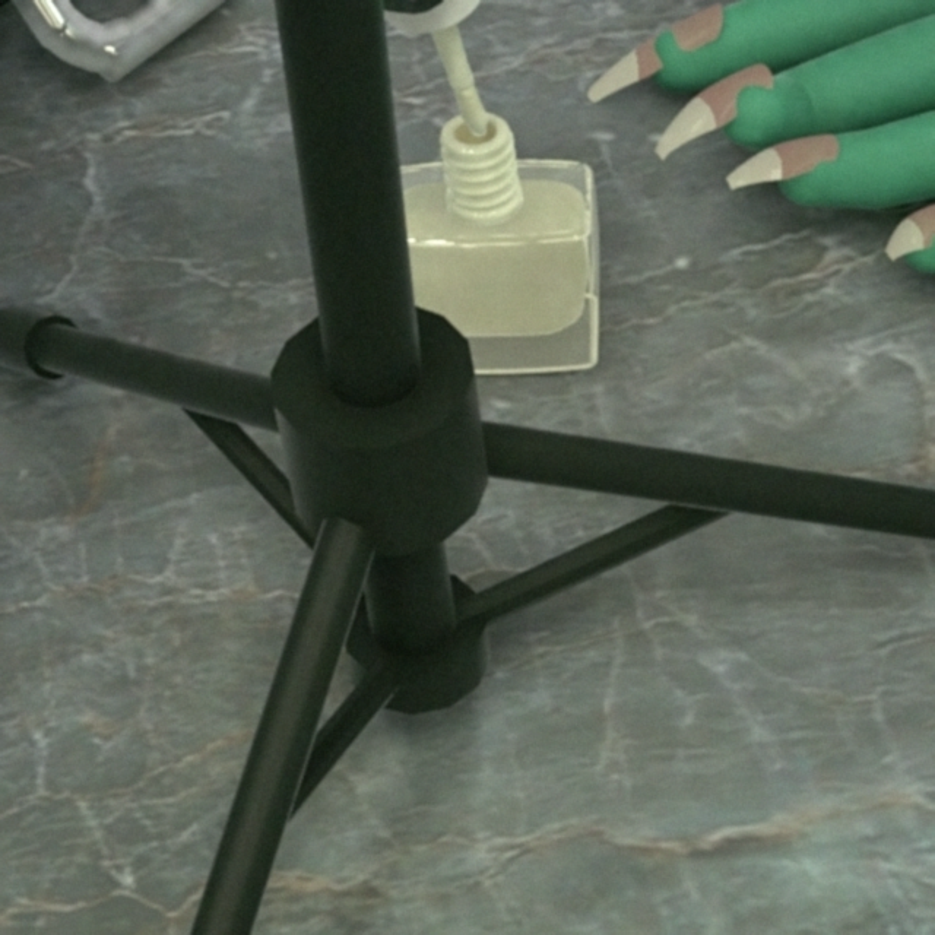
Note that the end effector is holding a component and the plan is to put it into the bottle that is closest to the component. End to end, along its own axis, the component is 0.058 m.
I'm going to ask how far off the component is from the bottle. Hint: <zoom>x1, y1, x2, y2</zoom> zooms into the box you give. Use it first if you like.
<zoom>310, 0, 580, 270</zoom>
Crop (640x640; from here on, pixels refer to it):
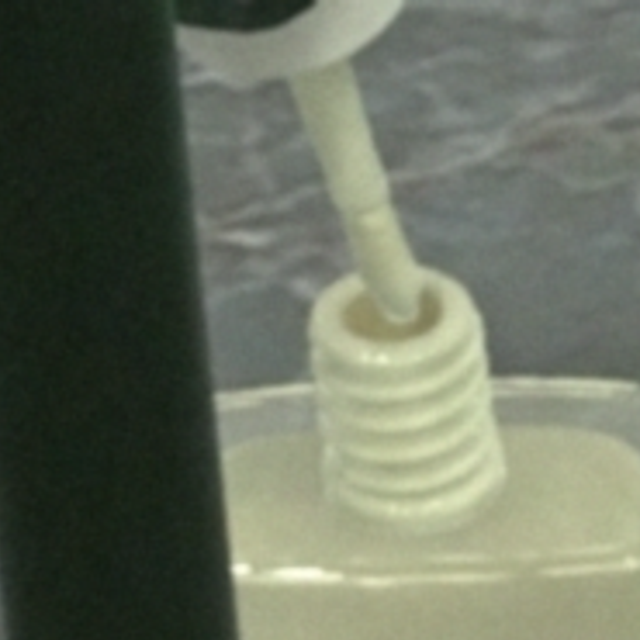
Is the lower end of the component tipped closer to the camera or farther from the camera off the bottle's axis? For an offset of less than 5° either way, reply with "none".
none
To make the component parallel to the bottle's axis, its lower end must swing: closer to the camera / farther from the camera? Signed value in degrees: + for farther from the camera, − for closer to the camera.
1
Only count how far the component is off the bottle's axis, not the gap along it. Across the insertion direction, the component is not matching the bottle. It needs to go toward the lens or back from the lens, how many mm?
Back from the lens, 4.4 mm.
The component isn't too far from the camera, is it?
No, it isn't.
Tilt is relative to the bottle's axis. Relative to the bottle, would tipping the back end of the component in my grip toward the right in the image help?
Yes
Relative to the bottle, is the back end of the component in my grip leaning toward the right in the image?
No
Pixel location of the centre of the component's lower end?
[401, 312]
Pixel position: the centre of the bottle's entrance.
[391, 311]
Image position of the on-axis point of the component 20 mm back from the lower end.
[323, 84]
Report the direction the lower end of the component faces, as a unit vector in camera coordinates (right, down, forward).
[0.26, 0.65, 0.71]
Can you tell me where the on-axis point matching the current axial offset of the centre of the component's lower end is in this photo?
[386, 270]
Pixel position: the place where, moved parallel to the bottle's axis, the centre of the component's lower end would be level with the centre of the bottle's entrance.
[406, 354]
